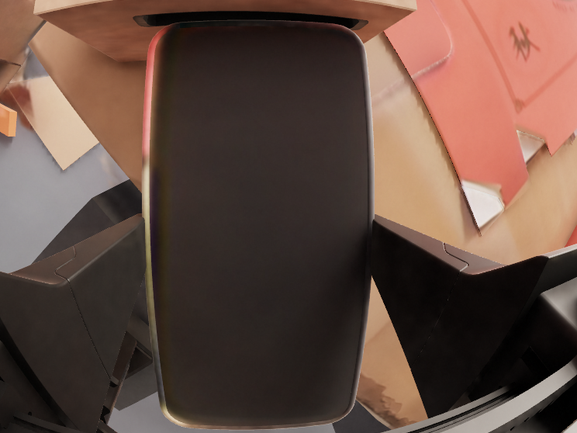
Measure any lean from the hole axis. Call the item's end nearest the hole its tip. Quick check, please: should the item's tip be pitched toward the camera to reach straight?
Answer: Yes
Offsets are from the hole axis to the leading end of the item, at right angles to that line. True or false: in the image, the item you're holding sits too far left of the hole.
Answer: False
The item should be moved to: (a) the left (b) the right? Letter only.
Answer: a
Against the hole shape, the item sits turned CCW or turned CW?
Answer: CCW
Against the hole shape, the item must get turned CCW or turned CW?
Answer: CW
